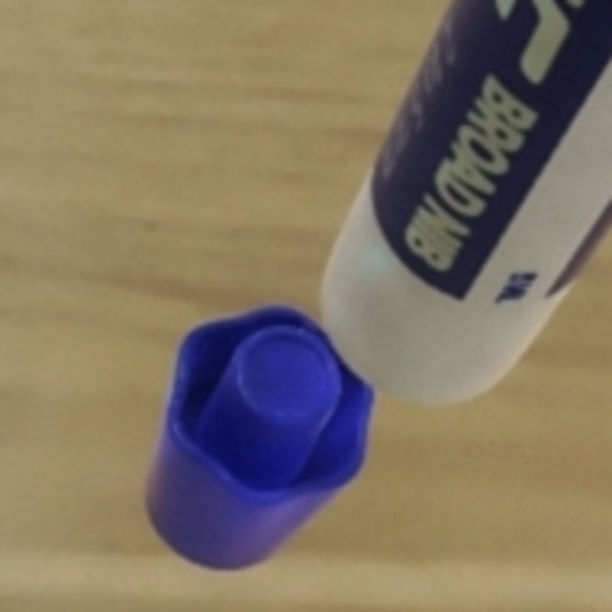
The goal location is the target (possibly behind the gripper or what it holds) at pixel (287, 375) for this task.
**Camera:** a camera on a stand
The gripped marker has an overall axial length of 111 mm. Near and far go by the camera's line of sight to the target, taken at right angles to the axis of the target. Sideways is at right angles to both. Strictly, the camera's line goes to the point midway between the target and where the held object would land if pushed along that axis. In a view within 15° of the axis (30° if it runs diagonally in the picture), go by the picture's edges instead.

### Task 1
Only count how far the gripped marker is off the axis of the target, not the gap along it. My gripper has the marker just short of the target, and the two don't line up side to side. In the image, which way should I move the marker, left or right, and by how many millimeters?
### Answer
Left, 7 mm
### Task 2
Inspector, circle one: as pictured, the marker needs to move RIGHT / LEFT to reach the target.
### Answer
Left
